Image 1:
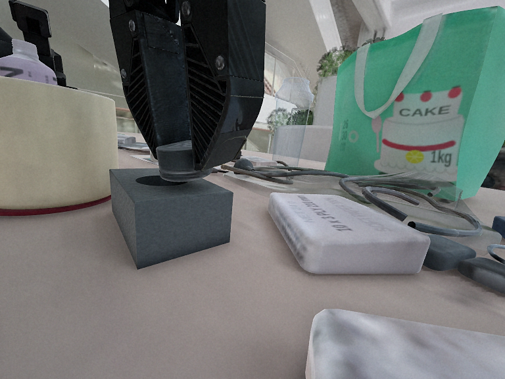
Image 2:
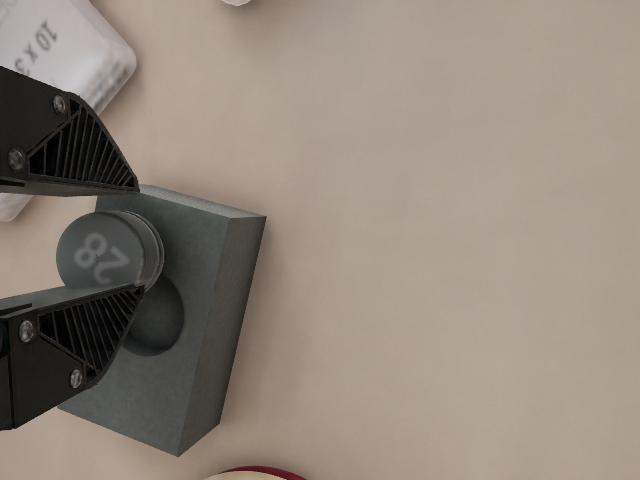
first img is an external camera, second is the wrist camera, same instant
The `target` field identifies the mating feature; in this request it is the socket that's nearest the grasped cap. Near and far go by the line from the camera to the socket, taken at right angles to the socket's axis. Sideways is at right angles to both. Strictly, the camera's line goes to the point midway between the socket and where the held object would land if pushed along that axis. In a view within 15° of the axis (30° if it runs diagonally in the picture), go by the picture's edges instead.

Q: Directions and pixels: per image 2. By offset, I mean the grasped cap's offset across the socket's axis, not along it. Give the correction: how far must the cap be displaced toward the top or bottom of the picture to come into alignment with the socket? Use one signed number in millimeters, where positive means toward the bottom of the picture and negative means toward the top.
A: +21.5 mm

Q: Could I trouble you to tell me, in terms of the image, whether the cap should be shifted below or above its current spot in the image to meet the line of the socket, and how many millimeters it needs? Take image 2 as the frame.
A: Below, 21.5 mm

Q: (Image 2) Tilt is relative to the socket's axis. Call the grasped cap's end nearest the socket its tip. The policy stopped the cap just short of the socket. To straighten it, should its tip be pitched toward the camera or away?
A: Its tip should be pitched toward the camera.
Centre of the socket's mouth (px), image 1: x=163, y=180
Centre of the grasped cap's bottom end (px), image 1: x=187, y=172
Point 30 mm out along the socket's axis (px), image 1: x=162, y=134
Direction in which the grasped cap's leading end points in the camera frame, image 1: [0.01, 0.91, 0.42]
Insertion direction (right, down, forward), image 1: [-0.09, 0.97, 0.24]
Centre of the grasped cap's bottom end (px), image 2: x=121, y=255
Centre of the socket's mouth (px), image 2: x=144, y=312
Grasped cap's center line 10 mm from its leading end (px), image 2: x=108, y=256
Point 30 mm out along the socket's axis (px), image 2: x=89, y=329
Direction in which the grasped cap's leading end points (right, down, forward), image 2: [0.07, -0.03, 1.00]
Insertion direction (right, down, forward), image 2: [0.27, -0.06, 0.96]
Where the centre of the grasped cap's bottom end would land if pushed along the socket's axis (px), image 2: x=135, y=253
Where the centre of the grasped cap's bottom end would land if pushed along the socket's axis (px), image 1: x=186, y=186

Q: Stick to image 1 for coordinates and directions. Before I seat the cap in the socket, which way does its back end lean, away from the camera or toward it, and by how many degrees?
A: Toward the camera, by 8.0 degrees.
